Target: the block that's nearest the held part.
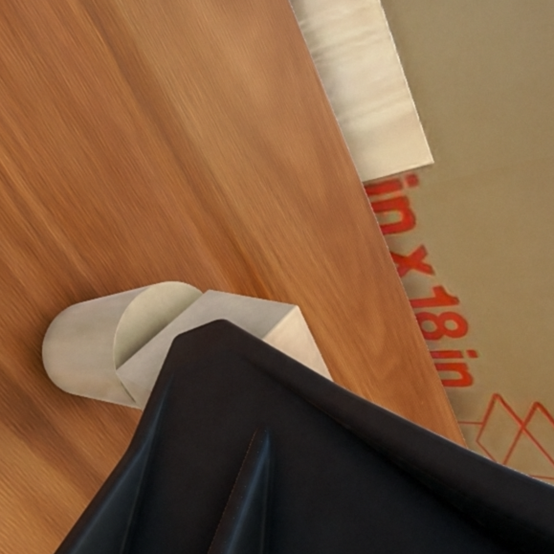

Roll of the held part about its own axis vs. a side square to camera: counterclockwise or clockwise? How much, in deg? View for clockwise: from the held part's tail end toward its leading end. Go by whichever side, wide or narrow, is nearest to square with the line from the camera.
28.1 degrees clockwise
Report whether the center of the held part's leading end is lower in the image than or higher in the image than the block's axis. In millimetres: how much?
6 mm lower
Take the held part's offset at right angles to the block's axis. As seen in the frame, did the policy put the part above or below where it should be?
Below
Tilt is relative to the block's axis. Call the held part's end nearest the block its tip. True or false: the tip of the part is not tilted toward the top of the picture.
False
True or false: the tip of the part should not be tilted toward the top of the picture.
True
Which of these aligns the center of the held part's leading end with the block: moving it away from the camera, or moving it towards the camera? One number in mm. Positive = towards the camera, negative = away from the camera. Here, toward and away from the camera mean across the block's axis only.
2
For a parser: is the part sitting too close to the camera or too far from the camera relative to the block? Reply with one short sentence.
It is too far from the camera.
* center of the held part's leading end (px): (194, 377)
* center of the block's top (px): (173, 347)
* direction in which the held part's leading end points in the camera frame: [-0.60, -0.13, 0.79]
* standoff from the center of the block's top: 7 mm
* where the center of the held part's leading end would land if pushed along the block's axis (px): (175, 372)
